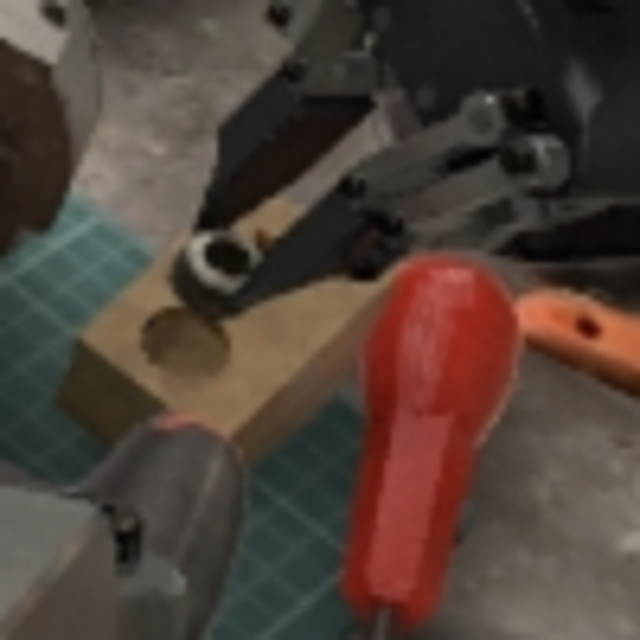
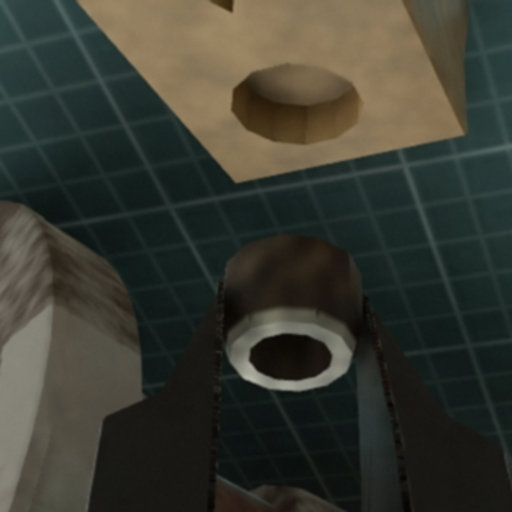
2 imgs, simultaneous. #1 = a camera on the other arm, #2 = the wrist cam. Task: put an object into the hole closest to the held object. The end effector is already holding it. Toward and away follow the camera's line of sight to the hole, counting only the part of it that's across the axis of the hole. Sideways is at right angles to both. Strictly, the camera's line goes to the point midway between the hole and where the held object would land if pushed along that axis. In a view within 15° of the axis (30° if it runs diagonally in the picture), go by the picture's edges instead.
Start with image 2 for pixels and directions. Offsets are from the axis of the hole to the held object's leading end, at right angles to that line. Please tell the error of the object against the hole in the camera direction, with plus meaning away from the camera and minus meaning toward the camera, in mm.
-2.9 mm

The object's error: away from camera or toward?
Toward the camera.

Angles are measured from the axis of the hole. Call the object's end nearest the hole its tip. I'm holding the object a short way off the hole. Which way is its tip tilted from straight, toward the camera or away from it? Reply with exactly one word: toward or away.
away
